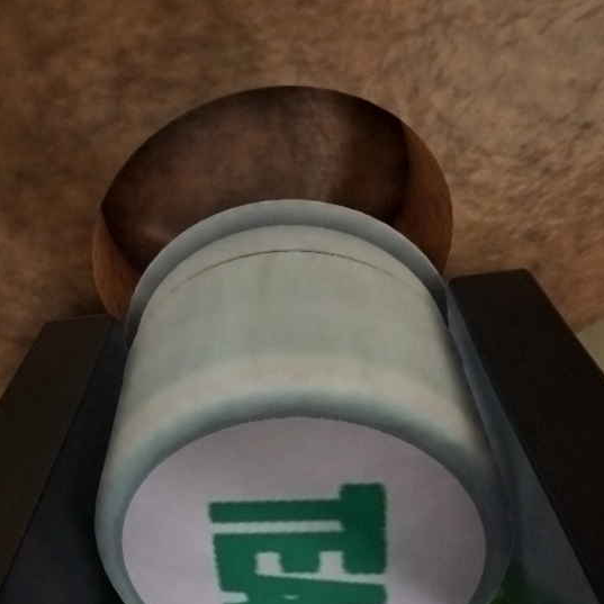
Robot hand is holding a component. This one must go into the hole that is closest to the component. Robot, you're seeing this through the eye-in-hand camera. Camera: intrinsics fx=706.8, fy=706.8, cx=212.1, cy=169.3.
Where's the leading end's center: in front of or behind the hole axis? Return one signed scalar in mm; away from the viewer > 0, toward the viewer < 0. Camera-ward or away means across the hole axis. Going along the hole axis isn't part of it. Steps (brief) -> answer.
Leading end at (288, 345), hole at (275, 255)
Gap along the axis ≈ 7.5 mm
Pushed straight in, it lands at (275, 298)
Its miss has a component of 41.8 px away from the viewer
Scale that way ≈ 7.4 px/mm
Offset = 41.8 / 7.4 = 5.6 mm
So: +5.6
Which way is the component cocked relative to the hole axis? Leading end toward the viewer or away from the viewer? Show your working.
Leading end at (288, 345)
20 mm back along its center line: (298, 513)
If it were straight, that would be at (337, 529)
The difference has a component of 20.5 px toward the viewer
At about 8.41 px/mm, that's 20.5 / 8.41 = 2.4 mm
Its tail end leans asin(2.4 / 20) = 7° that way, so its leading end points away from the viewer
So: Away
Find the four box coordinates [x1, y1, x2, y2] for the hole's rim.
[92, 85, 452, 388]
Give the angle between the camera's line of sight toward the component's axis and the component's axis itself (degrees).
37°
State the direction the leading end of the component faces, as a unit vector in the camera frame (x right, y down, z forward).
[0.06, -0.40, 0.92]
